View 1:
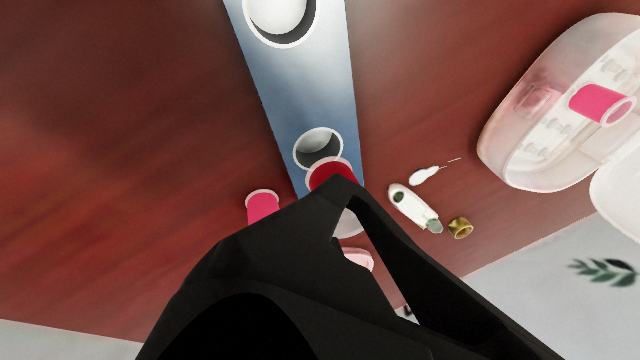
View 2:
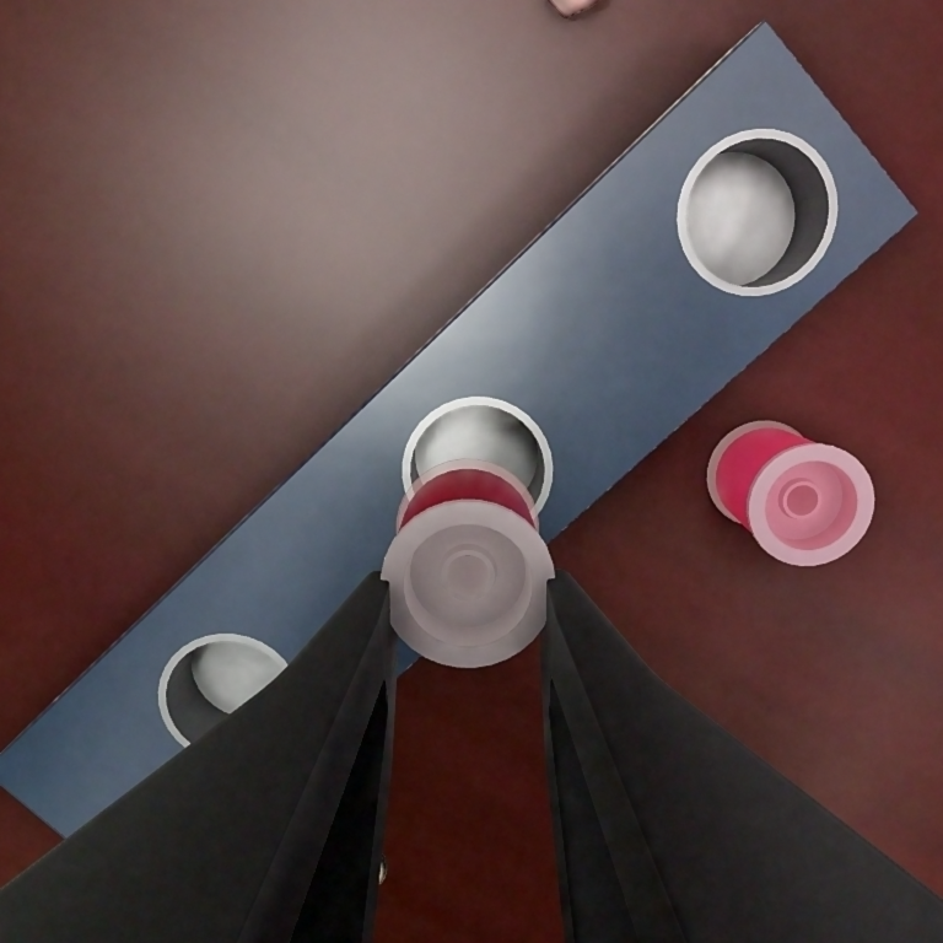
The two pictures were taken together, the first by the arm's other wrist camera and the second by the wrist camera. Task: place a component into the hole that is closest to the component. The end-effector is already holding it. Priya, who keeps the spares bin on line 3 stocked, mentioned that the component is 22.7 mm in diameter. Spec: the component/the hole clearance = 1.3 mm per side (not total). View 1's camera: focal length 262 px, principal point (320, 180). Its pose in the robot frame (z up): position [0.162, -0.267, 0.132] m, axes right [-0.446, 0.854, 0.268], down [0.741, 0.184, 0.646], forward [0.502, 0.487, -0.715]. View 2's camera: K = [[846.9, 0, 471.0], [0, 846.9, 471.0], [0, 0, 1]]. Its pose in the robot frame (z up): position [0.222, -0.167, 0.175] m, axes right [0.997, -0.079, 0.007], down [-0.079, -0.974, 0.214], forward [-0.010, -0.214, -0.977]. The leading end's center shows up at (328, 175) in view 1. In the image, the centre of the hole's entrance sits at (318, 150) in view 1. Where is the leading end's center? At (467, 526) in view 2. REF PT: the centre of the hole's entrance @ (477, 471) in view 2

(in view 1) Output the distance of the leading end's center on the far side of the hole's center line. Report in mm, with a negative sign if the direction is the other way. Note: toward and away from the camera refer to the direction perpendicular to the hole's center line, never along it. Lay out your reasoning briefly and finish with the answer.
View 1: leading end at (328, 175), hole at (318, 150)
View 2: leading end at (467, 526), hole at (477, 471)
Let g be the gap along the axis, d the offset away from view 1's camera, and s the offset to the right in view 1
s ≈ -0.6 mm
In view 1 it looks 12.6 mm out along the axis: 0.62 g + 0.78 d = 12.6
In view 2 it looks 8.7 mm out along the axis: 0.21 g - 0.73 d - 0.65 s = 8.7
Solving: g = 25.4 mm, d = -4.1 mm
Answer: -4.1
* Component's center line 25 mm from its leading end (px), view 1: (346, 215)
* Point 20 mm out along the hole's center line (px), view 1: (329, 173)
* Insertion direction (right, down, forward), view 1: [-0.27, -0.65, 0.71]
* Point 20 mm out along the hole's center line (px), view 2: (479, 497)
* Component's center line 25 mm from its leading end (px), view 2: (467, 579)
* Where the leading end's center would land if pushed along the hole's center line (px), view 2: (467, 489)
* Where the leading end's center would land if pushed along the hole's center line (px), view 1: (314, 145)
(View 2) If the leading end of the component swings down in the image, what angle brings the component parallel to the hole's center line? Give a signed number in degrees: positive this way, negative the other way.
0
